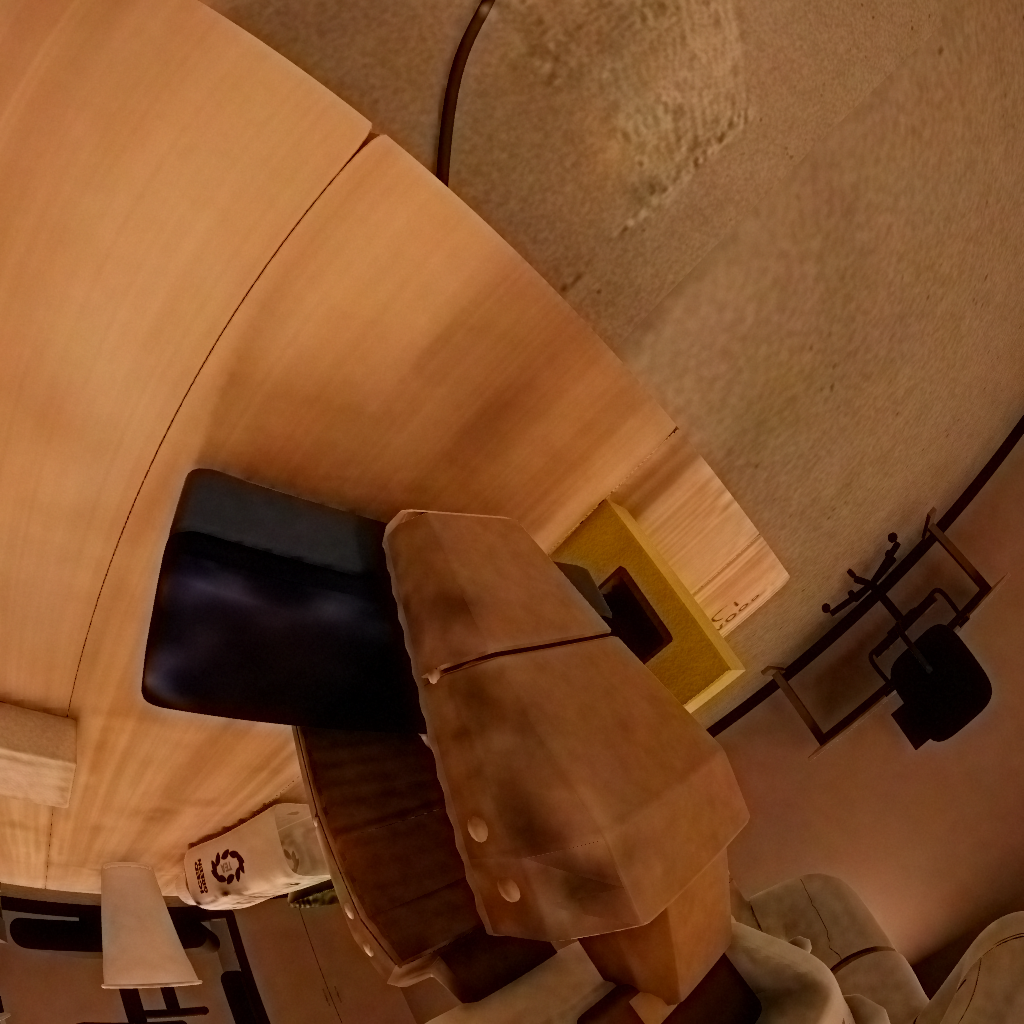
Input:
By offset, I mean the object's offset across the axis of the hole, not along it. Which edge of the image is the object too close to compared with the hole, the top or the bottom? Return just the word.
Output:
bottom
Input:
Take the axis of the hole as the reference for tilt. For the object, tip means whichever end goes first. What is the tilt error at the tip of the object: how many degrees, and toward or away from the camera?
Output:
12° toward the camera
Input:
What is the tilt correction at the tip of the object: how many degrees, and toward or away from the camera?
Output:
12° away from the camera
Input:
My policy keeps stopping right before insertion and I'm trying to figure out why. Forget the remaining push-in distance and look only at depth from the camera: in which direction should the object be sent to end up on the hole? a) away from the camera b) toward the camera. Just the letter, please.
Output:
a
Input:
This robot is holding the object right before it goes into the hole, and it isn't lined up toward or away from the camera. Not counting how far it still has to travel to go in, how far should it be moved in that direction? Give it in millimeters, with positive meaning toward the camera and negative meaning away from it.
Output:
-8.9 mm
